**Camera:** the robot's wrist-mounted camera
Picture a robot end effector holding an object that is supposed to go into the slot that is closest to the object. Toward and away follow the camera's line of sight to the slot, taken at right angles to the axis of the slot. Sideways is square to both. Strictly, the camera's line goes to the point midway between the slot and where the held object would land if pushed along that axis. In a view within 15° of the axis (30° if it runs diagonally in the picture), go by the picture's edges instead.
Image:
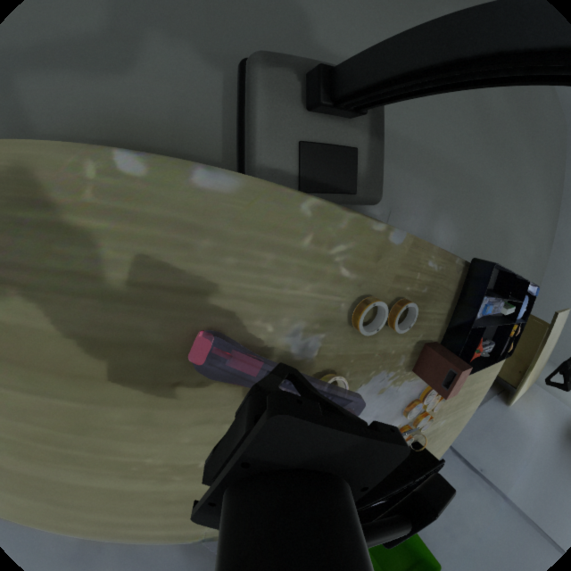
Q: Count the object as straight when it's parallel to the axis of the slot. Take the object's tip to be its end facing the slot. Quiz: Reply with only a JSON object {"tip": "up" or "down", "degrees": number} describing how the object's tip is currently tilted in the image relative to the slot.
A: {"tip": "down", "degrees": 25}
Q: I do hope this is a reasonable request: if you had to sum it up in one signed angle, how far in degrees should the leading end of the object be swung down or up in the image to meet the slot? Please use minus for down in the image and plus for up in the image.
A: +25°
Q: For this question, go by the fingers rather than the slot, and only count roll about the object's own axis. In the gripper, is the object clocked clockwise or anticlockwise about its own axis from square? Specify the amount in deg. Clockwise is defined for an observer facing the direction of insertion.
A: 2 deg anticlockwise
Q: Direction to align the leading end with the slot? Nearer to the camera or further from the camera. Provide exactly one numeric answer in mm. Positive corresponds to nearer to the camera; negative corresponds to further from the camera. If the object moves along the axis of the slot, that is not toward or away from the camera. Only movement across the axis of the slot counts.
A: 0
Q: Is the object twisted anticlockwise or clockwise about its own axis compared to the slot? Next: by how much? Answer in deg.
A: 3 deg anticlockwise
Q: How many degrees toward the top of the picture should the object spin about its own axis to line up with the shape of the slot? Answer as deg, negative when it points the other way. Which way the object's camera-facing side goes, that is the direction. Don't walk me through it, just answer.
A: -3
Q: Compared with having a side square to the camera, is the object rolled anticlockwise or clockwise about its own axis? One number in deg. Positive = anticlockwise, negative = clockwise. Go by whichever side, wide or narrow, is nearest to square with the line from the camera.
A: -30
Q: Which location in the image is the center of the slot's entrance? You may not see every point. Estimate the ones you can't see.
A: (449, 379)
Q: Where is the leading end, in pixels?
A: (360, 408)
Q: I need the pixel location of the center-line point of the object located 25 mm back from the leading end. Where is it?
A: (336, 401)
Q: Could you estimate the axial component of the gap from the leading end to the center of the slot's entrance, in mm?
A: 148
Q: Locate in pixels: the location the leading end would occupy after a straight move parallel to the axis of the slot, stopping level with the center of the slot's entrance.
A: (449, 379)
